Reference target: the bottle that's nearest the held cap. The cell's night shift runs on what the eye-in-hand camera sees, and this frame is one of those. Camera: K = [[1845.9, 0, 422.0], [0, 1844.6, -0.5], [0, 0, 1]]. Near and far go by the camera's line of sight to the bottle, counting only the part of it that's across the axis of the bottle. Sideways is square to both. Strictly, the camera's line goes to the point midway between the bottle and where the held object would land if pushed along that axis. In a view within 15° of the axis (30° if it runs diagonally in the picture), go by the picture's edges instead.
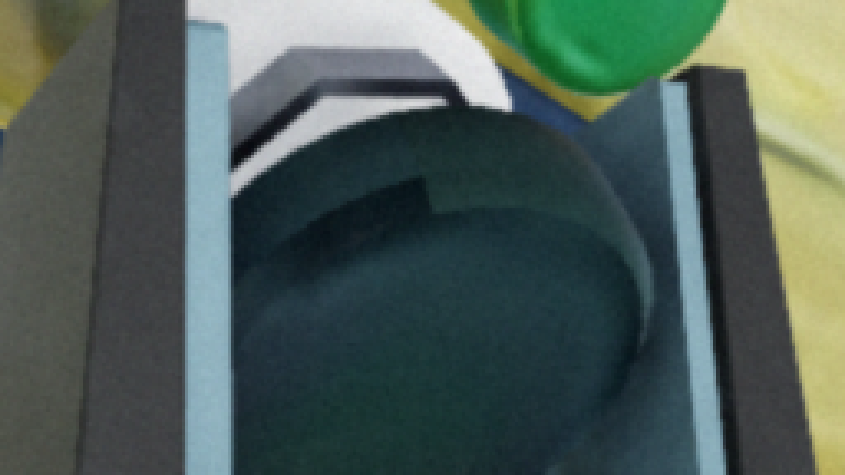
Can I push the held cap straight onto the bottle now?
No. Swing the held cap's tail end 11.8° right and 3.0° to the near side, pivoting on its leading end. Then guide it straight on.
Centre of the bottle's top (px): (353, 240)
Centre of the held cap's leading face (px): (393, 290)
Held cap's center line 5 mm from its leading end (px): (414, 339)
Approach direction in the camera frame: [-0.43, -0.36, 0.82]
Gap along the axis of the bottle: 0.0068 m
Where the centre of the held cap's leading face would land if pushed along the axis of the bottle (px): (353, 242)
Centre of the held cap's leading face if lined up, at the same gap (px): (393, 288)
